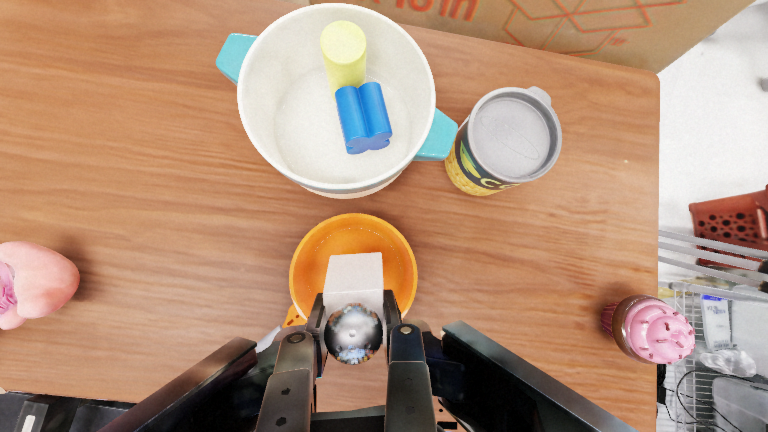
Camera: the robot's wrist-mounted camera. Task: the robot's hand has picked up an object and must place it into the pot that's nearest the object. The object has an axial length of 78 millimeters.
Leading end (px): (357, 277)
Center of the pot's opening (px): (354, 276)
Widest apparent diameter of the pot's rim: 123 px
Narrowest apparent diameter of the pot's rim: 119 px
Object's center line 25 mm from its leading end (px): (356, 293)
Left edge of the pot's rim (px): (293, 277)
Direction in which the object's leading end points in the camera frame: [-0.07, -0.14, 0.99]

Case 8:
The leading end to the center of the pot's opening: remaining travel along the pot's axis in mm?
Unclear when looking along the axis: about 0 to 13 mm. A side view would settle it.
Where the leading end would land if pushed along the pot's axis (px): (357, 277)

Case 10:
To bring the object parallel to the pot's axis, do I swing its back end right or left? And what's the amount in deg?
0 degrees

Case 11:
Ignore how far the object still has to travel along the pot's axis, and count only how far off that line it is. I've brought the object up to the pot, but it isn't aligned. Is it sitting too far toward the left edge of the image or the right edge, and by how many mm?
The right edge, 2.2 mm

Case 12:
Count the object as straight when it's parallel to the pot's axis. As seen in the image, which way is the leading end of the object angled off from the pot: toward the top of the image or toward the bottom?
top

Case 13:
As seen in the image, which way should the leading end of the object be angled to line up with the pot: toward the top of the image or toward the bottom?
bottom
